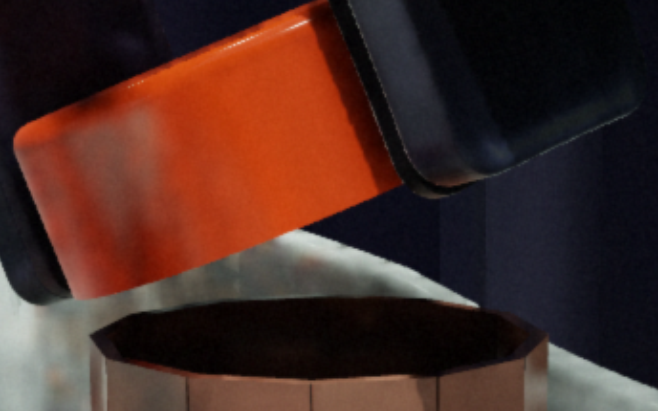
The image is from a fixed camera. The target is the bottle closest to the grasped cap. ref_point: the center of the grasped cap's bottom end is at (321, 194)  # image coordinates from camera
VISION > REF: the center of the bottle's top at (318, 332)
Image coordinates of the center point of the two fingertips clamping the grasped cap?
(328, 250)

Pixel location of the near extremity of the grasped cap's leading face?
(320, 227)

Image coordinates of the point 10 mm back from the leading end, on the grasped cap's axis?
(274, 81)

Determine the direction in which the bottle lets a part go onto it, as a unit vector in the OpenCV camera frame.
[0.01, 0.97, 0.23]

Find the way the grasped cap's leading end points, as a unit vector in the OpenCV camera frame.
[0.39, 0.90, 0.19]

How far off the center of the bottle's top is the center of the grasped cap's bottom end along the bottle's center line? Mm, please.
11.4 mm

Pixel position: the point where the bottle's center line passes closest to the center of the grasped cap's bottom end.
(317, 195)

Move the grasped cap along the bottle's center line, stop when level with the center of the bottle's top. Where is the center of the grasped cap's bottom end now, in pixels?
(322, 331)

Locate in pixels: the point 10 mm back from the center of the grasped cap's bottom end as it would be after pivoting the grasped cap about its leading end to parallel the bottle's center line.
(321, 71)

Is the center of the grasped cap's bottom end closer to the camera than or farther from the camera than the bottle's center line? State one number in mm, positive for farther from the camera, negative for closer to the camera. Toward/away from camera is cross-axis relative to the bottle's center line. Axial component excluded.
0.4

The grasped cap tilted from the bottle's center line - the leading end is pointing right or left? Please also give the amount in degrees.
22° right

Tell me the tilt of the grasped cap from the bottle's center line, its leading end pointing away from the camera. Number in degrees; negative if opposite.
-1

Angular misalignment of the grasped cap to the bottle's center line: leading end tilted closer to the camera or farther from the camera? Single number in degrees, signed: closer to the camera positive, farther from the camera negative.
1

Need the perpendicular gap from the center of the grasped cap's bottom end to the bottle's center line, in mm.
0.5

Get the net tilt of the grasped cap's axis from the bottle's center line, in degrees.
22
